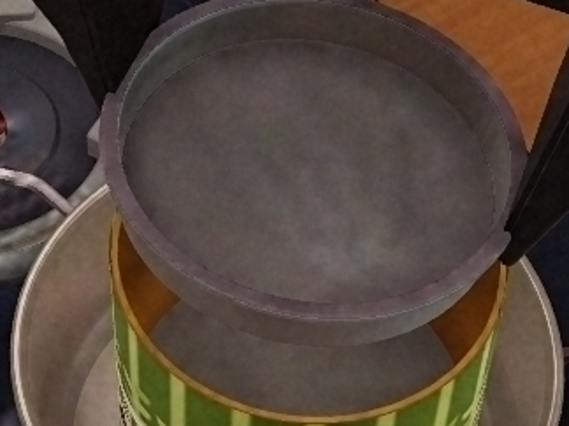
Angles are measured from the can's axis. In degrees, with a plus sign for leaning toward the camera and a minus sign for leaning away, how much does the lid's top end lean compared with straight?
-2.5°
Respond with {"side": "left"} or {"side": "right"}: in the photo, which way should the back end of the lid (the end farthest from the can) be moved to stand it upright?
{"side": "left"}
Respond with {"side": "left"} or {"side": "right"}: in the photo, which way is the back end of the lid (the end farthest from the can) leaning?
{"side": "right"}
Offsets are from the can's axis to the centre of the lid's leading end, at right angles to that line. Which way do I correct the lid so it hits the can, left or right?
right
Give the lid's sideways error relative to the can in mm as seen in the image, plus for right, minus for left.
-1 mm
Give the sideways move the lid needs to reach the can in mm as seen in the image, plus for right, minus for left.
+1 mm
